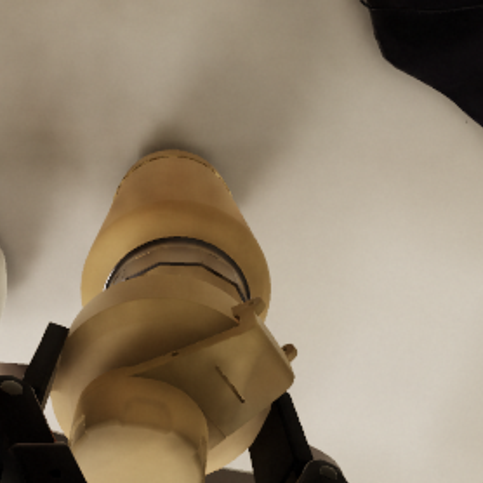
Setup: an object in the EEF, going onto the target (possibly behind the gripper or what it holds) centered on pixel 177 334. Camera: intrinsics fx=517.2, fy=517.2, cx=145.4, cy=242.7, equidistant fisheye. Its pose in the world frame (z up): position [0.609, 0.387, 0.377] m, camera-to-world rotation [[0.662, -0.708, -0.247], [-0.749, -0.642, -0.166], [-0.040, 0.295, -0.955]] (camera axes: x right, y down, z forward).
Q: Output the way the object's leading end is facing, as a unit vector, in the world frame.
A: [0.01, -0.03, -1.00]
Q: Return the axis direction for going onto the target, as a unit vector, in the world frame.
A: [0.00, 0.00, -1.00]
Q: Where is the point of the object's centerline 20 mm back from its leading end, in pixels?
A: (160, 400)
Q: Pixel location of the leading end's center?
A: (162, 368)
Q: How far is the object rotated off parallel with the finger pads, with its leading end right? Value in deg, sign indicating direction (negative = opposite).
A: +1
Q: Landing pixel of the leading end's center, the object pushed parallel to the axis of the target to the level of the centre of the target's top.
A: (163, 326)
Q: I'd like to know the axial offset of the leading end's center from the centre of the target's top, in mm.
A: 32.4
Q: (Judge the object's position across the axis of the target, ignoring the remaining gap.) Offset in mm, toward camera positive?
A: 3.7 mm
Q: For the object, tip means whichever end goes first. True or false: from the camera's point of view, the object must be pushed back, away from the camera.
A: True
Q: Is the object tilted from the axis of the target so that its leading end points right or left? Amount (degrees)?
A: 1 deg right
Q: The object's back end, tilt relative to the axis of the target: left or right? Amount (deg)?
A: 1 deg left
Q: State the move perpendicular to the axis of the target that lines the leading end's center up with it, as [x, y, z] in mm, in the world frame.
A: [1.0, -6.5, 0.0]
